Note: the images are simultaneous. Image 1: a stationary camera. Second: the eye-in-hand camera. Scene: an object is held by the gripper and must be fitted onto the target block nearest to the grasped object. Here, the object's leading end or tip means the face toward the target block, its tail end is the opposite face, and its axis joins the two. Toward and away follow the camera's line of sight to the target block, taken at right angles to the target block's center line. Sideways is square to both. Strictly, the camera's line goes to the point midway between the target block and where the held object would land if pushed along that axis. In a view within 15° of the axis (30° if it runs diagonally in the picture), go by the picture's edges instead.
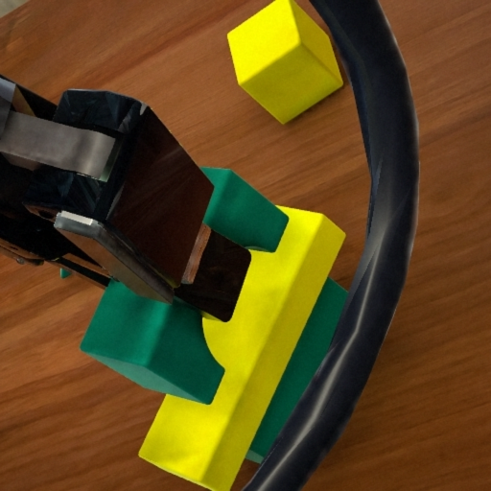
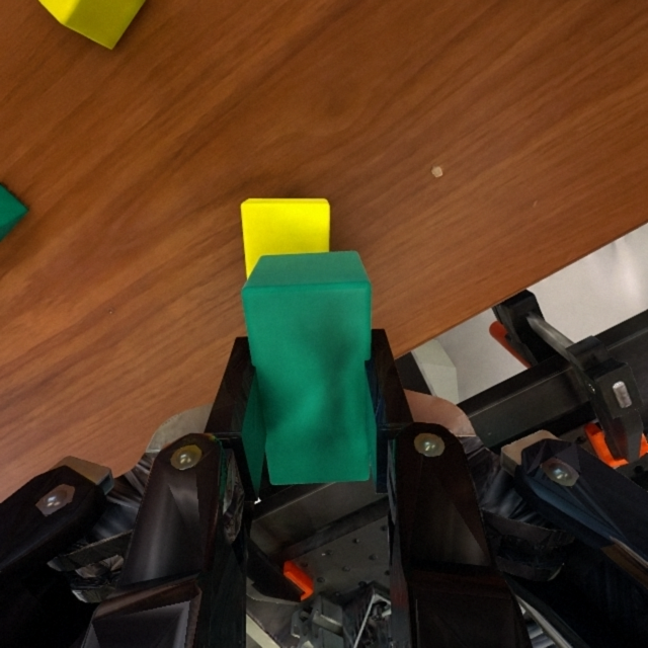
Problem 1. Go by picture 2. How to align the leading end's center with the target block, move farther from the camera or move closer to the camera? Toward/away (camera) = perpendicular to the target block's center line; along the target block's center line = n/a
farther

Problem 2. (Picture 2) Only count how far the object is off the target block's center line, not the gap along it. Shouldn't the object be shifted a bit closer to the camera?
No

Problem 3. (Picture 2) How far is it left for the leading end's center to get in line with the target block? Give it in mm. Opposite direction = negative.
9.2

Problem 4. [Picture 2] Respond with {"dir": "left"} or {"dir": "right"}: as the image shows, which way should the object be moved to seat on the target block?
{"dir": "left"}

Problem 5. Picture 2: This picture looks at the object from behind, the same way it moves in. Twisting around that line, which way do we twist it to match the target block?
Clockwise.

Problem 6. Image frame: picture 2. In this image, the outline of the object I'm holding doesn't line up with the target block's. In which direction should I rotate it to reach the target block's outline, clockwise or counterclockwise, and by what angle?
Clockwise, 3°.
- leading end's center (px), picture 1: x=218, y=303
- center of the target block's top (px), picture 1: x=229, y=334
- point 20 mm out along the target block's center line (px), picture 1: x=189, y=306
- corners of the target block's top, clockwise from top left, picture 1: x=256, y=199, x=324, y=212, x=199, y=482, x=134, y=455
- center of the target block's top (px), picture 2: x=289, y=327
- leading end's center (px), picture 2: x=314, y=343
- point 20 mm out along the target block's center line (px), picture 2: x=285, y=354
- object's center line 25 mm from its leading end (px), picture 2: x=314, y=388
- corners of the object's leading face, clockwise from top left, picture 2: x=259, y=254, x=358, y=249, x=359, y=414, x=279, y=418
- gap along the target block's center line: 19.0 mm
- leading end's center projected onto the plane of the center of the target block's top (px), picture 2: x=314, y=319
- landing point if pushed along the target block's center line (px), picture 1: x=255, y=329
